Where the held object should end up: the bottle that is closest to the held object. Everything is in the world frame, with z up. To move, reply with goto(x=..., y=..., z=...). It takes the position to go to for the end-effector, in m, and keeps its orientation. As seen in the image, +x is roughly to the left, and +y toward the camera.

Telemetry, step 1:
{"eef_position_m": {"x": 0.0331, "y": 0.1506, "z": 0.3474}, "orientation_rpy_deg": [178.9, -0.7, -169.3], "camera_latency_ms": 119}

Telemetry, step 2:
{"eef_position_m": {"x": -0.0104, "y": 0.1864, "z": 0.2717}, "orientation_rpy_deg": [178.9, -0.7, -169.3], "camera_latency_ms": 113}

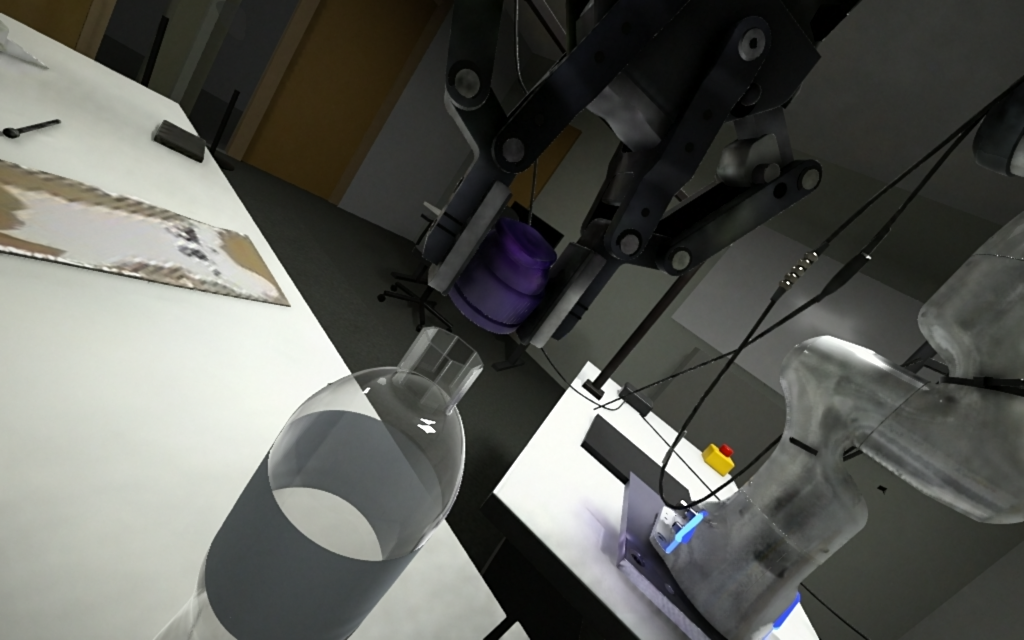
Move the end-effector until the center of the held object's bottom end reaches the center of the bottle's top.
goto(x=-0.0120, y=0.1852, z=0.2502)
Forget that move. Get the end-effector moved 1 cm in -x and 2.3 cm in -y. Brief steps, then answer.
Now at {"x": -0.0104, "y": 0.1864, "z": 0.2717}
Move by {"x": -0.0100, "y": -0.0230, "z": 0.0000}
x: -0.0104 - 0.0100 = -0.0204
y: 0.1864 - 0.0230 = 0.1634
z: 0.2717 + 0.0000 = 0.2717
Answer: goto(x=-0.0204, y=0.1634, z=0.2717)
